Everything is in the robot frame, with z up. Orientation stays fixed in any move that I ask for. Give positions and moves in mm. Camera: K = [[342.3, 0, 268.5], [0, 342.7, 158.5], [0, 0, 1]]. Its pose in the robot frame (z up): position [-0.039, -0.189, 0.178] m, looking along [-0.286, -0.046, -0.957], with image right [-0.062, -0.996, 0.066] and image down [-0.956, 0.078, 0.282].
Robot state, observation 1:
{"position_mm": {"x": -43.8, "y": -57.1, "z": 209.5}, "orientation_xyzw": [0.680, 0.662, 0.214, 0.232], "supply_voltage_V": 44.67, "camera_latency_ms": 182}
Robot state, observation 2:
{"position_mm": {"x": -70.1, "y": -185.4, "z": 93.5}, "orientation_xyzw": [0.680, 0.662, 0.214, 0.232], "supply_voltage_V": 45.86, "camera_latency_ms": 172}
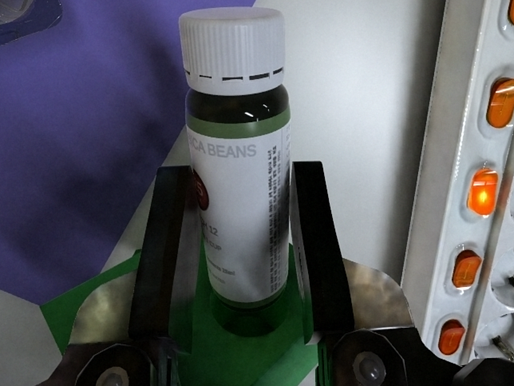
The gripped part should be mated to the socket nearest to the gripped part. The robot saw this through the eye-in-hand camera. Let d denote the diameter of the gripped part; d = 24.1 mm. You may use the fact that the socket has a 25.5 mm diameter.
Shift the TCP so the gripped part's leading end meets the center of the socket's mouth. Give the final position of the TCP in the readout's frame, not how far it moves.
{"x": -75.1, "y": -185.2, "z": 93.9}
